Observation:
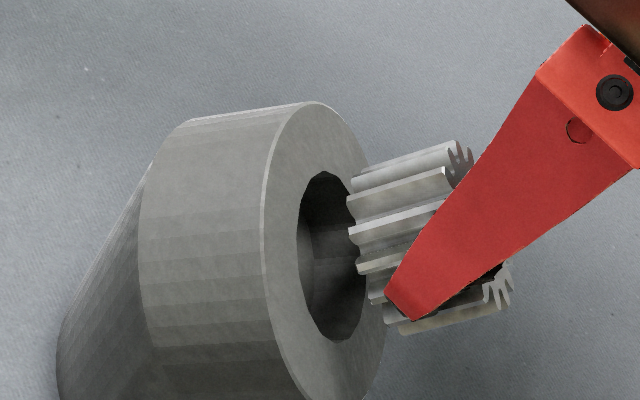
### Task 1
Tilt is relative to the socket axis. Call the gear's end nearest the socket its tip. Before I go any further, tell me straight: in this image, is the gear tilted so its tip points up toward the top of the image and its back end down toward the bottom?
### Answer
No
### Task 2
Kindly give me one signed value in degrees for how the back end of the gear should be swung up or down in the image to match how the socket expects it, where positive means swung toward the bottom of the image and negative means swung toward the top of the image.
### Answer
+10°
